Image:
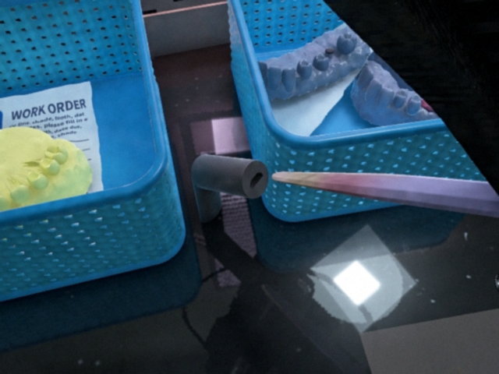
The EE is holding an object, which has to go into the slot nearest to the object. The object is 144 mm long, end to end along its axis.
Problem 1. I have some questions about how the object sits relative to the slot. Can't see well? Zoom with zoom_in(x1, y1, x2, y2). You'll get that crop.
zoom_in(190, 100, 340, 250)
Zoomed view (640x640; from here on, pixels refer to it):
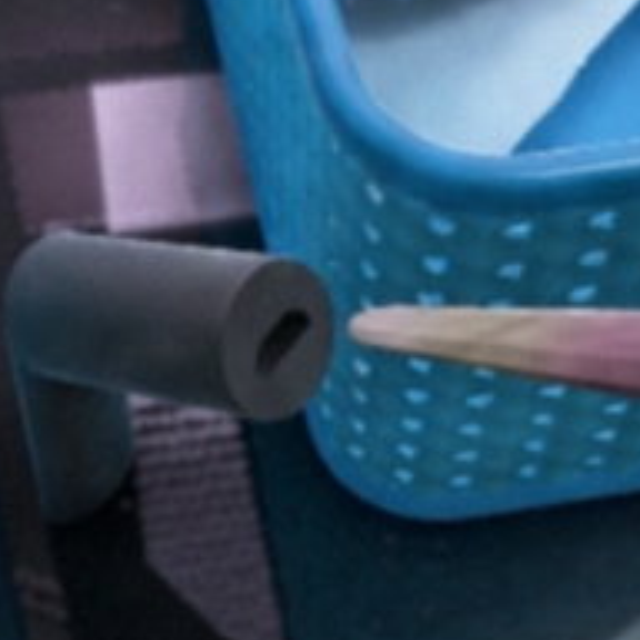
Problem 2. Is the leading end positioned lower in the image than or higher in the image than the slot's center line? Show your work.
Leading end at [353, 322], slot at [280, 340]
Gap along the axis ≈ 9.4 mm
Pushed straight in, it lands at [270, 310]
Its miss has a component of 27.9 px toward the top of the picture
Scale that way ≈ 11.58 px/mm
Offset = 27.9 / 11.58 = 2.4 mm
Answer: Higher
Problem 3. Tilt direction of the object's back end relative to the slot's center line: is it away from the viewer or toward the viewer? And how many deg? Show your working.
If it were straight, the object would be seen about 49° from end-on
It's seen about 48° from end-on
Its back end leans 49 - 48 = 1° toward the viewer, so its leading end points away from the viewer
Answer: Toward, 1 deg
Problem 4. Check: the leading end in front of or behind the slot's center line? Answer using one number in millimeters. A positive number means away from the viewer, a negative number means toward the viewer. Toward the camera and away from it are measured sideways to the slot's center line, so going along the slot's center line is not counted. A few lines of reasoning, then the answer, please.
Leading end at [353, 322], slot at [280, 340]
Gap along the axis ≈ 9.4 mm
Pushed straight in, it lands at [270, 310]
Its miss has a component of 13.8 px toward the viewer
Scale that way ≈ 7.97 px/mm
Offset = 13.8 / 7.97 = 1.7 mm
Answer: -1.7
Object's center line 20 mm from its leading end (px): [556, 344]
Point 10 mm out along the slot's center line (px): [368, 354]
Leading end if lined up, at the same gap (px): [362, 353]
